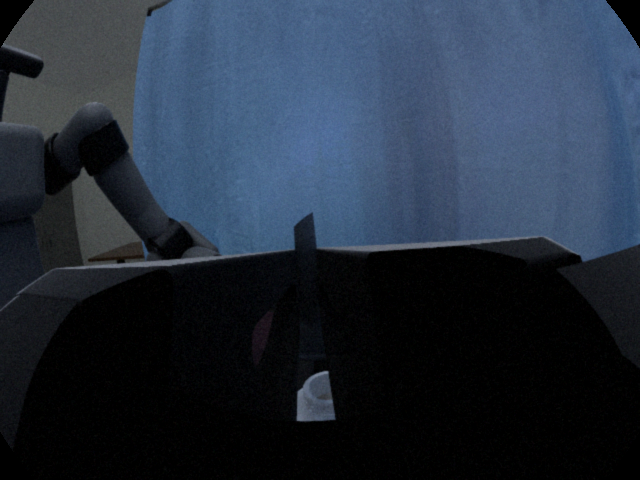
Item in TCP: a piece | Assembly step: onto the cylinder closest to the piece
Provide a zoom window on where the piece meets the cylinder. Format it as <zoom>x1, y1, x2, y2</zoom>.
<zoom>170, 150, 480, 460</zoom>
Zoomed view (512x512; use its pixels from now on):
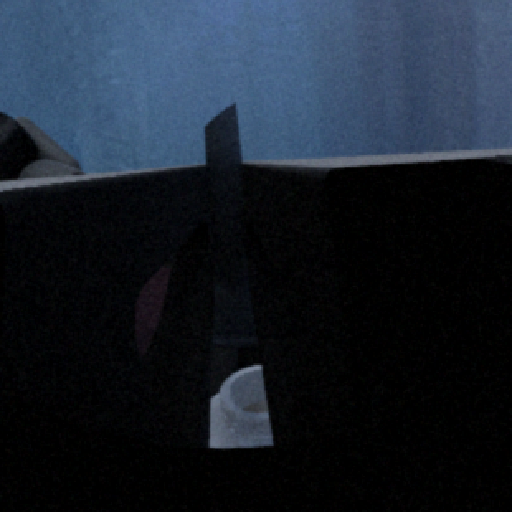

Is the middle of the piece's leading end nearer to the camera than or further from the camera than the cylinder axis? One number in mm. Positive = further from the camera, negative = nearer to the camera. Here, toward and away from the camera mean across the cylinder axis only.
-8.6

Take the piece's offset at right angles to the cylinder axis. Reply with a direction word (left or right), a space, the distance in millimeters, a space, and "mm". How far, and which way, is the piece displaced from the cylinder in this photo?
left 4.7 mm

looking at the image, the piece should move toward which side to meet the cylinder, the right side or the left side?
the right side

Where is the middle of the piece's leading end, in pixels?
(237, 320)

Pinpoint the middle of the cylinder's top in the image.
(262, 389)

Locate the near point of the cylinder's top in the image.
(265, 420)

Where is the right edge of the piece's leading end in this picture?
(285, 315)

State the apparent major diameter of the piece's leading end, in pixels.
97

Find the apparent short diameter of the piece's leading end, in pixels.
52

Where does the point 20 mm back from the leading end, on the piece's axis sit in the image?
(230, 242)

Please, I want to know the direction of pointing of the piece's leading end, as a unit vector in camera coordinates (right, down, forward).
[0.06, 0.98, 0.18]

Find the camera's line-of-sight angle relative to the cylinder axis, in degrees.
46

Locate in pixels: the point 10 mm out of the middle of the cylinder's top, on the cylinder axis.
(260, 364)

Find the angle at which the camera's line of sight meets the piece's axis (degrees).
57

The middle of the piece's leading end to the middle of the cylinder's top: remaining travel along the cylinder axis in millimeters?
32.0 mm

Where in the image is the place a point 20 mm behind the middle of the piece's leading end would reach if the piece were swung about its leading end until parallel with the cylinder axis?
(229, 243)

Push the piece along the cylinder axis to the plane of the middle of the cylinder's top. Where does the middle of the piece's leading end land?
(247, 412)
